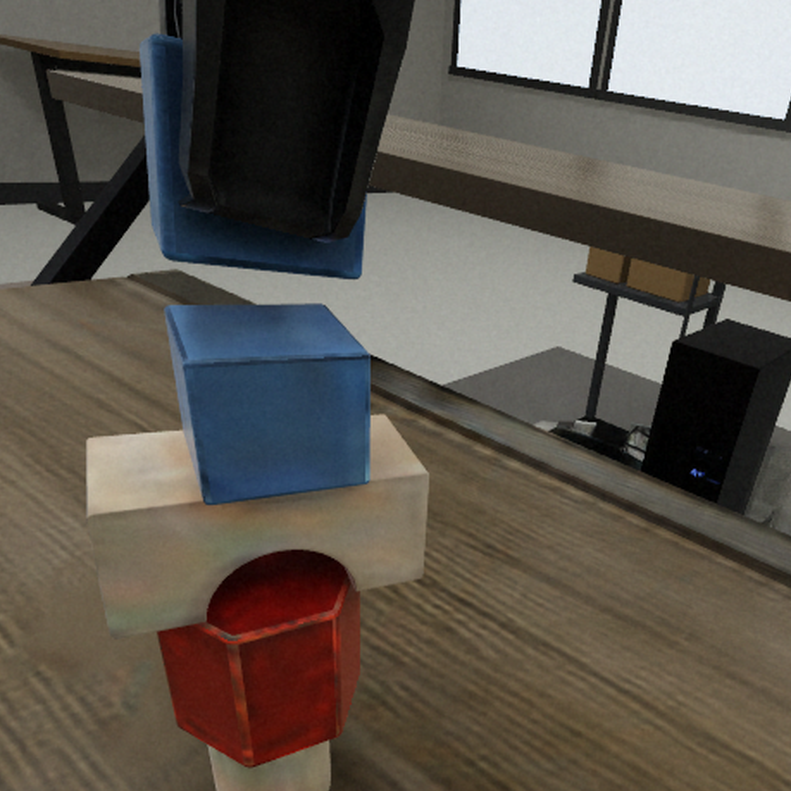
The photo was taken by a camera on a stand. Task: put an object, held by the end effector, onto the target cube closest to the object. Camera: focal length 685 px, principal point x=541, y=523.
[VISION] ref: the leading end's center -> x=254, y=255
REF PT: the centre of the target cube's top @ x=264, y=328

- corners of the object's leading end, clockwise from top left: x=151, y=229, x=324, y=250, x=363, y=282, x=160, y=261
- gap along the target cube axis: 11 mm
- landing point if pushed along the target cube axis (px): x=260, y=317
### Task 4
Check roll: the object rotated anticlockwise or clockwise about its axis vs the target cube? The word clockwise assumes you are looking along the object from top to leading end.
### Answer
clockwise
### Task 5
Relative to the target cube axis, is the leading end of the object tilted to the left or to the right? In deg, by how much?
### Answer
left, 5°
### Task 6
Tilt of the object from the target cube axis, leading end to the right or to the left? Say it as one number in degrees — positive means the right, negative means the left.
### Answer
-5
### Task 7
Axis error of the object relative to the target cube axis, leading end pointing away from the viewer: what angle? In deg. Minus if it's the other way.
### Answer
-4
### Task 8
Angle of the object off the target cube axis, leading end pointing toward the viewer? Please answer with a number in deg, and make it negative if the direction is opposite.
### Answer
4
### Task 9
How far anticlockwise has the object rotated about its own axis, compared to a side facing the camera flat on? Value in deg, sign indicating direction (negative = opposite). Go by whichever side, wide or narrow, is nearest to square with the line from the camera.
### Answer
8
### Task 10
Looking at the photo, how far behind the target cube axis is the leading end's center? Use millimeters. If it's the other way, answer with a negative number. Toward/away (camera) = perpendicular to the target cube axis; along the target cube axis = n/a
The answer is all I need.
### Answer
6
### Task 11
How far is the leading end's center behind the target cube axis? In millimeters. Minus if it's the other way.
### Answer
6
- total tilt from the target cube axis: 6°
